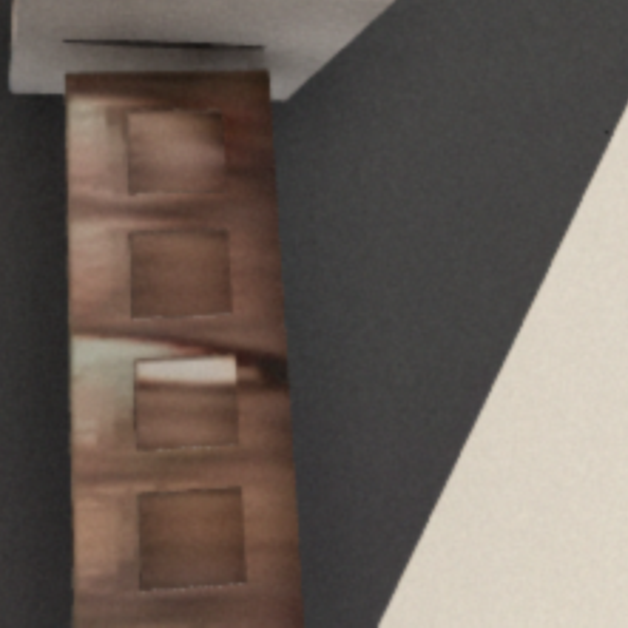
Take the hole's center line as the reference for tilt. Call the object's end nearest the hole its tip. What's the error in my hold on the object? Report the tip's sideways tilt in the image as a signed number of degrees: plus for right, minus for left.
-3°

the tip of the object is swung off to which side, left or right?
left

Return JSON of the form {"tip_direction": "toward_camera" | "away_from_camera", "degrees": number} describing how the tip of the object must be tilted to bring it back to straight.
{"tip_direction": "toward_camera", "degrees": 2}

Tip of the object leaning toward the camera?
No
